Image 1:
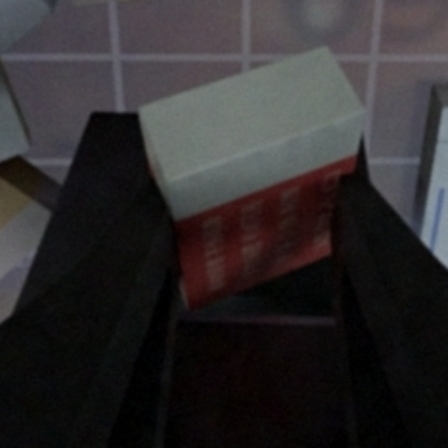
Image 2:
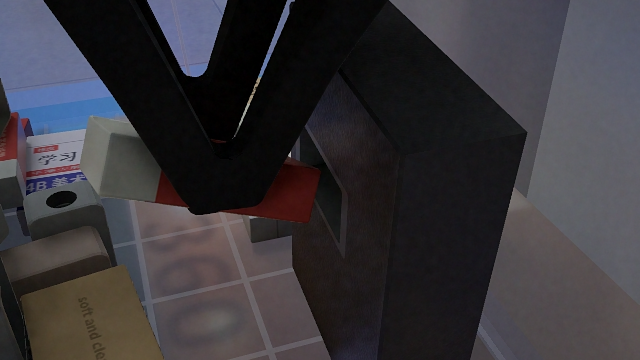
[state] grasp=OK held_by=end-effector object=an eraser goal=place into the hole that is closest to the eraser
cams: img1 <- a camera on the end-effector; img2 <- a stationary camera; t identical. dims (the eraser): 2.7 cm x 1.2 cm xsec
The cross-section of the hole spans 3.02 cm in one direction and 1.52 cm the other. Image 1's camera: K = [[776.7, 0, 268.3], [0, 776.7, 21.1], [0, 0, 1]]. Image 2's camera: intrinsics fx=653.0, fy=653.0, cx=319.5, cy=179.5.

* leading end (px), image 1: (251, 250)
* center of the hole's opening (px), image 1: (252, 280)
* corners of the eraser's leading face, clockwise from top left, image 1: (165, 248), (309, 193), (338, 252), (188, 314)
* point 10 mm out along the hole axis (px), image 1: (253, 236)
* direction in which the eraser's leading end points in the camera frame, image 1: [-0.02, 0.64, 0.77]
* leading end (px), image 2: (290, 184)
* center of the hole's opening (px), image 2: (318, 178)
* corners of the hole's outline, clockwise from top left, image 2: (299, 117), (342, 191), (339, 245), (299, 167)
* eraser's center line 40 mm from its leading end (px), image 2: (113, 155)
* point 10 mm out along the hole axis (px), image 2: (277, 186)
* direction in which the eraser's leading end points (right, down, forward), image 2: [0.86, 0.15, 0.48]
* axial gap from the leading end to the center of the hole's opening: 7.0 mm
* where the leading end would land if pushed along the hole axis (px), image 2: (319, 178)
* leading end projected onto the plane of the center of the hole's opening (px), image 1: (251, 280)
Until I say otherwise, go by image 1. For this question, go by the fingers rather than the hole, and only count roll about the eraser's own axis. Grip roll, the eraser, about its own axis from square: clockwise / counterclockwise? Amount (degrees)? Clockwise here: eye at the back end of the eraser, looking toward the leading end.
counterclockwise, 22°
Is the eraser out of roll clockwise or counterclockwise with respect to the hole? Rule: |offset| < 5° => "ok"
counterclockwise
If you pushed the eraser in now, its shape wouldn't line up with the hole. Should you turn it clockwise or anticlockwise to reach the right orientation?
Turn it clockwise.
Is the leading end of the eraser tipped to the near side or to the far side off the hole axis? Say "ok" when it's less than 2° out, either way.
far side
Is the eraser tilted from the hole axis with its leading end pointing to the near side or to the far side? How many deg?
far side, 23°
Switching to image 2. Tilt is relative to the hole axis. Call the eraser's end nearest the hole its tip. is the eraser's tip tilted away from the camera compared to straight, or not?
yes
